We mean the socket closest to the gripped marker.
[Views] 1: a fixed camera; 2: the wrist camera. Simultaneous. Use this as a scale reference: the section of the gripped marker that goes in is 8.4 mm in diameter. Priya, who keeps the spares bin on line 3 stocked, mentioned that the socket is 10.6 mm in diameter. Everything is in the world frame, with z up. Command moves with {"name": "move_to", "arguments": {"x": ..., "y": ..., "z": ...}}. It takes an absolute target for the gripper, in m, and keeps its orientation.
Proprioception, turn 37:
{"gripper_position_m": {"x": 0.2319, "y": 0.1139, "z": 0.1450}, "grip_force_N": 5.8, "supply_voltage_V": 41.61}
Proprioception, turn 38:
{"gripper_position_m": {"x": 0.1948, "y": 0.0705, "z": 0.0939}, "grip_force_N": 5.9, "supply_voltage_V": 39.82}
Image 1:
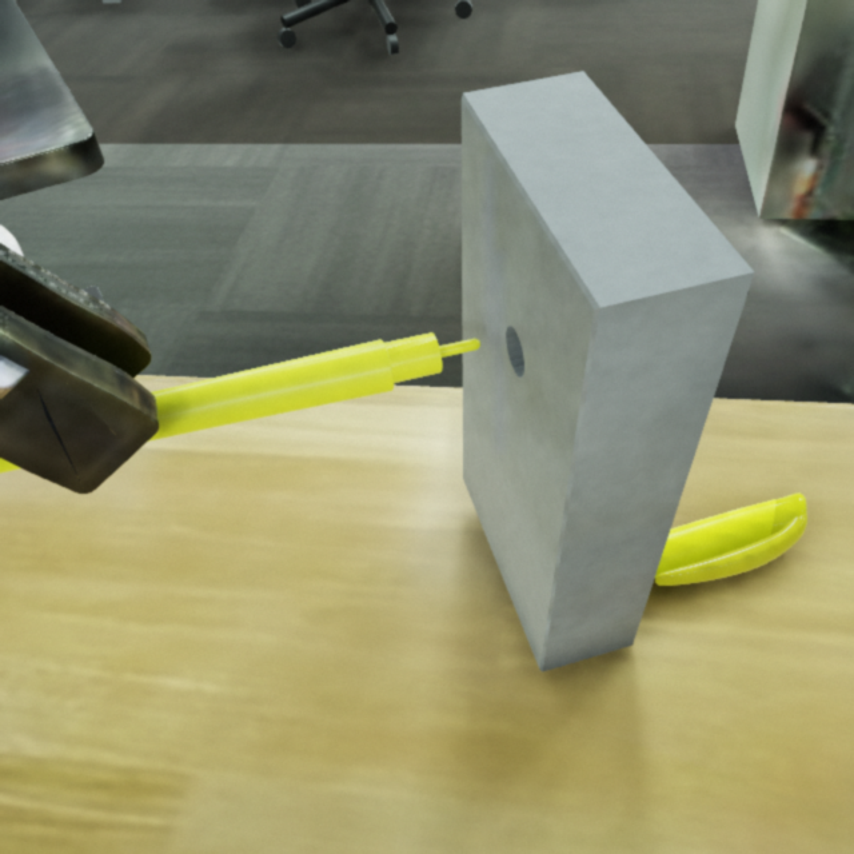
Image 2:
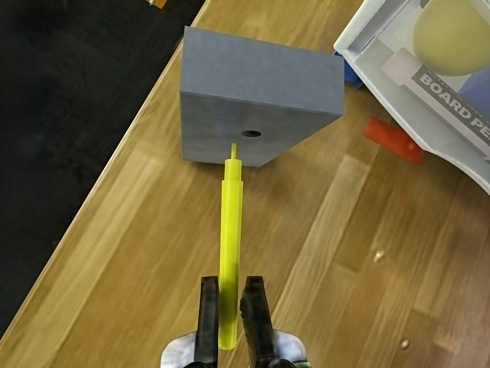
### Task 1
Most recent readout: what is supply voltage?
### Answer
39.82 V

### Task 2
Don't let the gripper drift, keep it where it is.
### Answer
{"name": "move_to", "arguments": {"x": 0.1948, "y": 0.0705, "z": 0.0939}}

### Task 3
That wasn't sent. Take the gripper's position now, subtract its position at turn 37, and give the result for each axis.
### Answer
{"x": -0.0371, "y": -0.0434, "z": -0.0511}
